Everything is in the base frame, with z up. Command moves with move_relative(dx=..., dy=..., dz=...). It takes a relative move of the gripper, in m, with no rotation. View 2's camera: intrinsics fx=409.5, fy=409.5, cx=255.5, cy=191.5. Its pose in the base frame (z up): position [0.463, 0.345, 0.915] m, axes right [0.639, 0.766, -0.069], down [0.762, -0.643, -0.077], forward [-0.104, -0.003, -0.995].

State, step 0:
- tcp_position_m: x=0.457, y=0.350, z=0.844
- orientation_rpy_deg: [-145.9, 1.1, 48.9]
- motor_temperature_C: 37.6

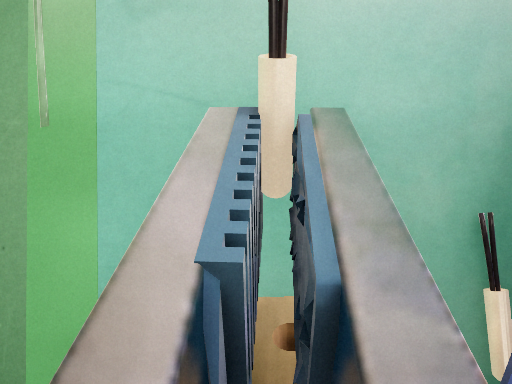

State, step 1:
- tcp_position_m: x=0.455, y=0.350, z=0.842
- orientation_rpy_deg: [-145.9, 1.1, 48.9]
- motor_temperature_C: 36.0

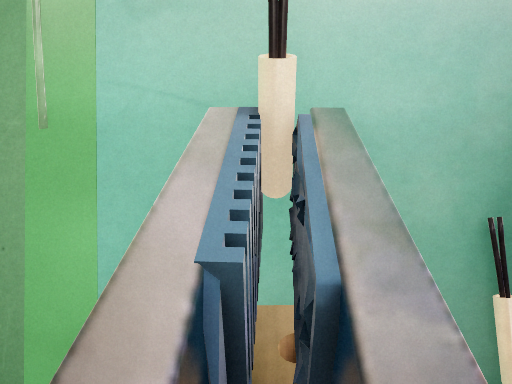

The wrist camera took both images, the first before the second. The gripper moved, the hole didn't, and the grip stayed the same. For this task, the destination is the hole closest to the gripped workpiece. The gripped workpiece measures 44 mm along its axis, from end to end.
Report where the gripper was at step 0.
x=0.457, y=0.350, z=0.844
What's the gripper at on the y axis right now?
0.350 m
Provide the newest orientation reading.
[-145.9, 1.1, 48.9]
